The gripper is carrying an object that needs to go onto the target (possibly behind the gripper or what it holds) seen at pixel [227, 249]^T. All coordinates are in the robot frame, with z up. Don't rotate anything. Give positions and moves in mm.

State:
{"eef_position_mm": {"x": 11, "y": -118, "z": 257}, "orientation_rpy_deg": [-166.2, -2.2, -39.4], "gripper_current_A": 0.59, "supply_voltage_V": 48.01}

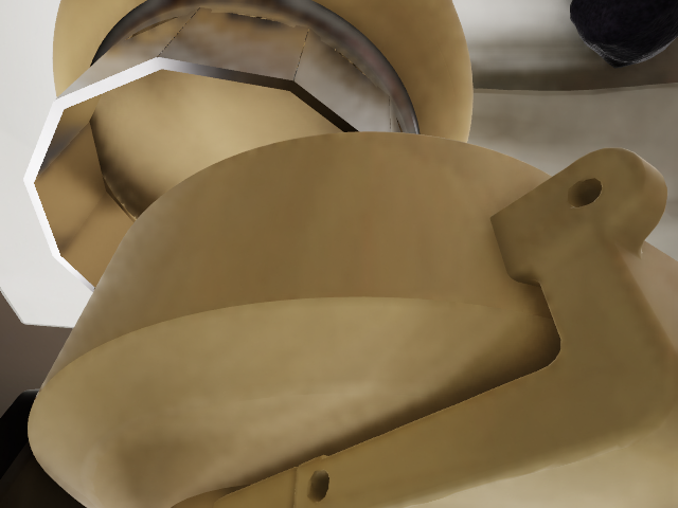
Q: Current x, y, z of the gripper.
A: {"x": 11, "y": -118, "z": 257}
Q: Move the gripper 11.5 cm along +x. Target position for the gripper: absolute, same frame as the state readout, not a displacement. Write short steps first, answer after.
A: Now at {"x": 11, "y": -118, "z": 257}
Move by {"x": 115, "y": 0, "z": 0}
x: 11 + 115 = 126
y: -118 + 0 = -118
z: 257 + 0 = 257
So: {"x": 126, "y": -118, "z": 257}
